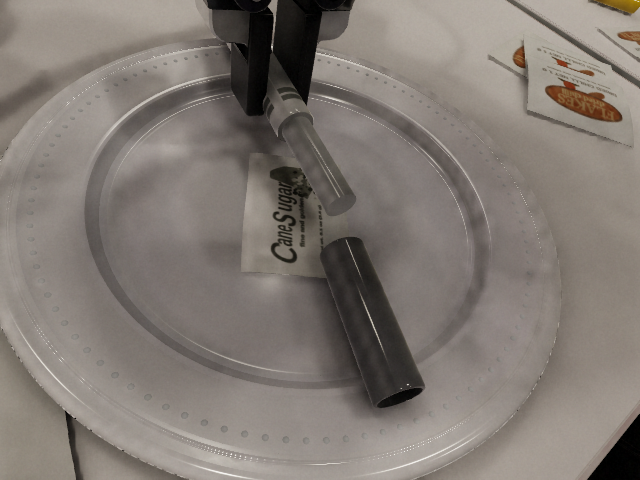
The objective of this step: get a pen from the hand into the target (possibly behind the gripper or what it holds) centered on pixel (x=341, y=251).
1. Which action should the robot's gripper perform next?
Swing the pen's rear end 6 deg right and 10 deg farther from the camera, pivoting on its leading end. Move the pen 5 mm left and 4 mm farther from the camera. Then slide it straight in.

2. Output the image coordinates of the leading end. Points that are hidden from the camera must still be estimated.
(341, 205)

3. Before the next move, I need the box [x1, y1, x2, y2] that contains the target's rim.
[320, 237, 363, 264]

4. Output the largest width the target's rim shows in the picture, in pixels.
45 px

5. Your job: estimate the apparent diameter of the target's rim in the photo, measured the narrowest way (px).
24 px

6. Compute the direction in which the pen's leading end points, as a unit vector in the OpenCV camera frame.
[0.43, 0.80, -0.42]

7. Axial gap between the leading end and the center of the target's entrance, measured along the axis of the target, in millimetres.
14 mm

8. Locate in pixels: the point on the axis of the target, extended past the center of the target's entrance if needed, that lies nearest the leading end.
(328, 218)

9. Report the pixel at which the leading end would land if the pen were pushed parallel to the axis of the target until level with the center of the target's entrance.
(355, 238)
